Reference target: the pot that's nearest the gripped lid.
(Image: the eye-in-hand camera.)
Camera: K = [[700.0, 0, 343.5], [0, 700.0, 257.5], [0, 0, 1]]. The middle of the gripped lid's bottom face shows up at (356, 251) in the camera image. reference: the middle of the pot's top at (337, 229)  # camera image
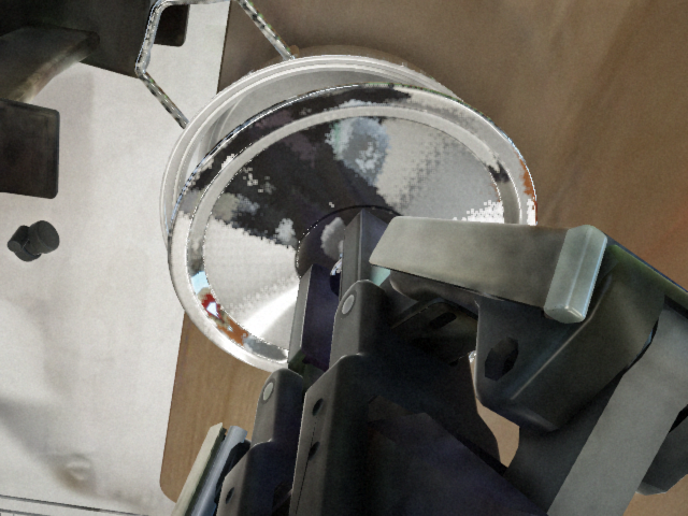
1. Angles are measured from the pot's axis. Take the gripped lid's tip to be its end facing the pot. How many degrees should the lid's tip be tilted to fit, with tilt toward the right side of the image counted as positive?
8.8°

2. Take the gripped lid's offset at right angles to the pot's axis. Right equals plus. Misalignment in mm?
5.3 mm

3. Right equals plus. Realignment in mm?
-5.3 mm

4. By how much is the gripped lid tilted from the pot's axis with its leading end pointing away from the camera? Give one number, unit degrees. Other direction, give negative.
-5.3

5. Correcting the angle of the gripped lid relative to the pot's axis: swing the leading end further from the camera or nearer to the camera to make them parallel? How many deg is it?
5.3° further

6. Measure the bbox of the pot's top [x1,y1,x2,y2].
[160, 54, 513, 360]

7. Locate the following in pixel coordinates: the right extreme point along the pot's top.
(514, 229)

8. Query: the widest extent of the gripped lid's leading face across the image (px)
372

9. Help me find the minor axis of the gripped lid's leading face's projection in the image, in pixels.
288

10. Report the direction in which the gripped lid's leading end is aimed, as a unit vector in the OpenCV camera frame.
[-0.15, -0.63, 0.76]

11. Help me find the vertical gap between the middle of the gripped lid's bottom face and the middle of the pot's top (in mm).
10.8

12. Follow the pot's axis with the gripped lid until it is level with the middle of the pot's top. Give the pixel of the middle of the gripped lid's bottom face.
(356, 229)
